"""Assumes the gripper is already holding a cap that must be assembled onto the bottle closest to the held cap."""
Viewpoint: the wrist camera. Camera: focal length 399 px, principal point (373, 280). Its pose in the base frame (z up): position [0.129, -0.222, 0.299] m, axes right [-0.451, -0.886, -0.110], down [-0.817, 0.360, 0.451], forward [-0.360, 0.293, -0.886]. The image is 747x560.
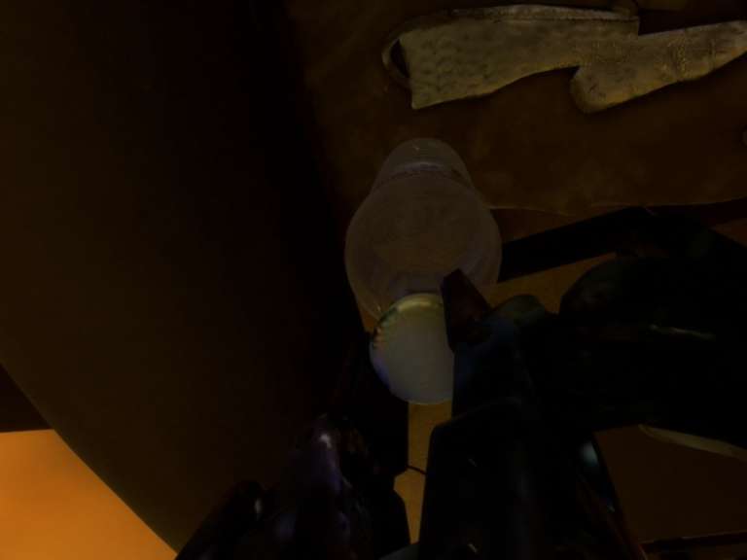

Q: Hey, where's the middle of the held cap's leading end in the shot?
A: (426, 343)

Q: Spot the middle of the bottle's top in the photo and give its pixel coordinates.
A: (420, 314)

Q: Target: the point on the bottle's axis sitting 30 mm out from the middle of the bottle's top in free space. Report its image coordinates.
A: (420, 376)

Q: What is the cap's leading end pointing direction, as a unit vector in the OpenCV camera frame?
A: [0.26, -0.15, 0.95]

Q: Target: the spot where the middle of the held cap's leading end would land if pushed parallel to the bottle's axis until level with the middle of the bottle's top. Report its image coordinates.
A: (426, 315)

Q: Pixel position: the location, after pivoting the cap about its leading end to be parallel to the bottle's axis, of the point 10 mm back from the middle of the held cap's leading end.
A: (426, 365)

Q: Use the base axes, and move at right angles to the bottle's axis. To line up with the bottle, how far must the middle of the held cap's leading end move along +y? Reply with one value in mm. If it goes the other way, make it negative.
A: 1.4

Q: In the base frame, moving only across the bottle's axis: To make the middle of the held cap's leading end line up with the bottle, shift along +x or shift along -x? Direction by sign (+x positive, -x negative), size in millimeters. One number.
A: 1.0

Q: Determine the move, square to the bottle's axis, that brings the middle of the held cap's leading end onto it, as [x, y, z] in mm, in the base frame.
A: [1.0, 1.4, 0.0]

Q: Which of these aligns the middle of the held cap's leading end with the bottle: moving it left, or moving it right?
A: Left

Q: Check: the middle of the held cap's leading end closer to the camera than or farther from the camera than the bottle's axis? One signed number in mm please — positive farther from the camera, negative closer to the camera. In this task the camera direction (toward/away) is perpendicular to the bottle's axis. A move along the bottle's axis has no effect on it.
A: 0.3

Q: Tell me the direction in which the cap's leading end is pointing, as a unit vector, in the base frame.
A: [-0.34, -0.01, -0.94]

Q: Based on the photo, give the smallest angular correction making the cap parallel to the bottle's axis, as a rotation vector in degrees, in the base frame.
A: [1, -20, 0]

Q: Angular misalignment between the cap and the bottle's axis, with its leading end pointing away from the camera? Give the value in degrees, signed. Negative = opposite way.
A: 18

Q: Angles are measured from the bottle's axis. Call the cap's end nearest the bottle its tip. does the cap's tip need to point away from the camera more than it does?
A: no
